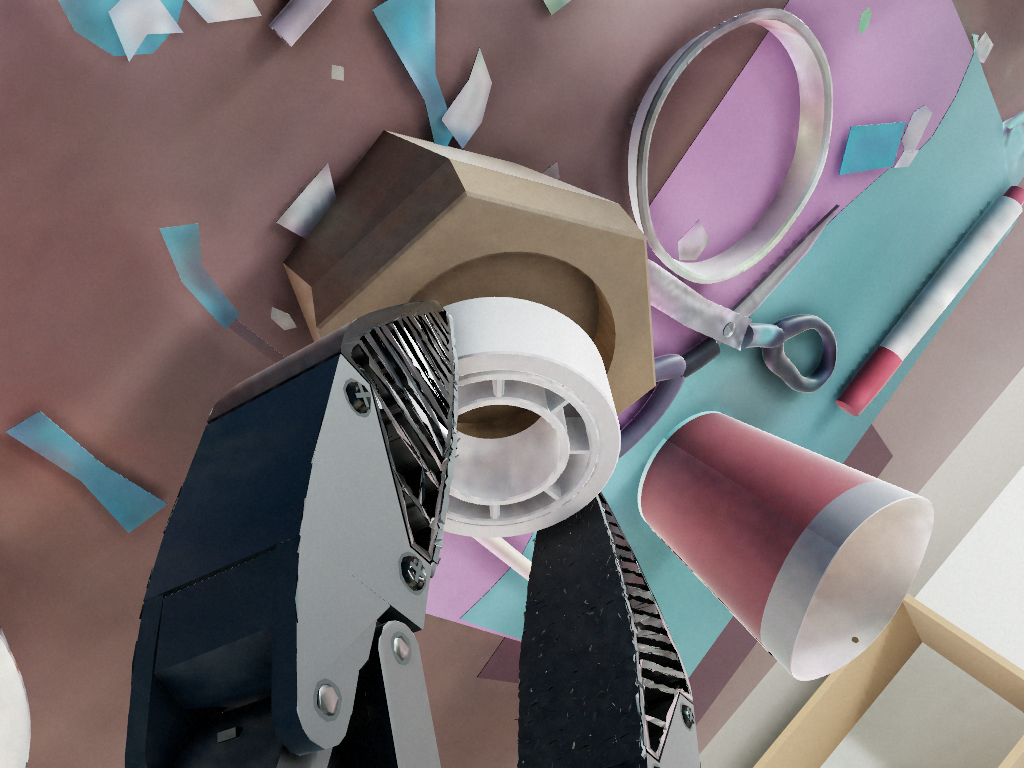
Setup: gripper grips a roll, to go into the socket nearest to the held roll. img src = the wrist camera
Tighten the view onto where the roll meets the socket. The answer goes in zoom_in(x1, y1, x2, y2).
zoom_in(320, 150, 850, 680)
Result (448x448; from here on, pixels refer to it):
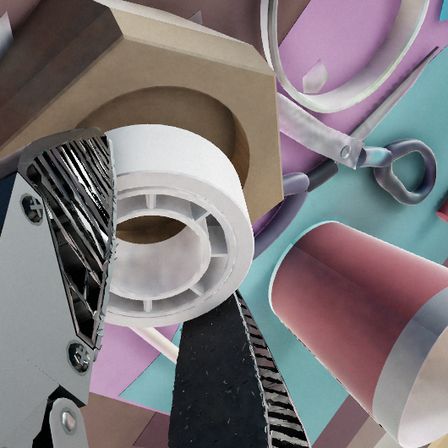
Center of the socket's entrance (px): (153, 177)
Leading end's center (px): (145, 206)
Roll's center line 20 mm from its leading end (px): (149, 256)
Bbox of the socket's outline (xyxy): [51, 86, 249, 255]
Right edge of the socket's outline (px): (247, 139)
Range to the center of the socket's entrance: 20.2 cm
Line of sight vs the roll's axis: 38°
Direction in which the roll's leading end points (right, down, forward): [-0.07, -0.61, 0.79]
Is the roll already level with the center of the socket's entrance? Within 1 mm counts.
No
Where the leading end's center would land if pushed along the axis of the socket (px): (135, 180)
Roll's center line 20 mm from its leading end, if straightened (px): (164, 253)
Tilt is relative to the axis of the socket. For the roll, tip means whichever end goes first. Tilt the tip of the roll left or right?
Left
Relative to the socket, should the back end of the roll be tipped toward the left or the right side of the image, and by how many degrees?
Toward the right side, 10 degrees
